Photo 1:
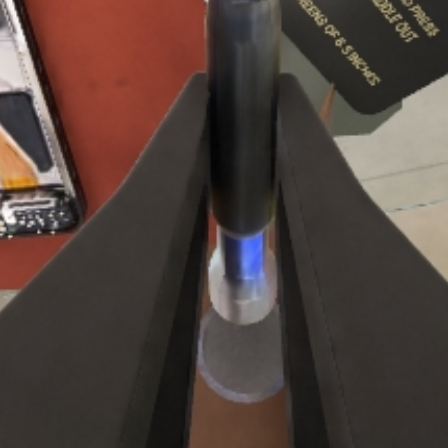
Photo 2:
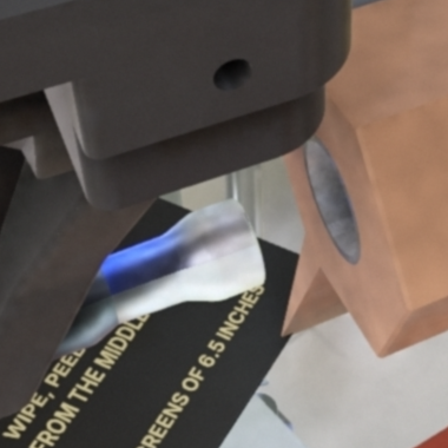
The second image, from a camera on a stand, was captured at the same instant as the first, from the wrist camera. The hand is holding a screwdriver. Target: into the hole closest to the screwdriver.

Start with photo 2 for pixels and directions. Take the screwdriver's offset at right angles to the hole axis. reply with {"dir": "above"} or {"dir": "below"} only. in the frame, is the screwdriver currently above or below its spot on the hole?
{"dir": "below"}

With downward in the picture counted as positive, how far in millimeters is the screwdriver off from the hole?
+1.5 mm

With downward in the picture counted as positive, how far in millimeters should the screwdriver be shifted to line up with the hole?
-1.5 mm

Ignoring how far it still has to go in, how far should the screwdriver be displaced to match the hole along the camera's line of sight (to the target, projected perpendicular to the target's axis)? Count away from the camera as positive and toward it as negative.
-1.1 mm

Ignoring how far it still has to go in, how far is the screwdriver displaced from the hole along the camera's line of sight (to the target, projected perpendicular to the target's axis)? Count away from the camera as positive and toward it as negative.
+1.1 mm

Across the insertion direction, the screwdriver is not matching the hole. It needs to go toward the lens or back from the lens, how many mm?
Toward the lens, 1.1 mm.
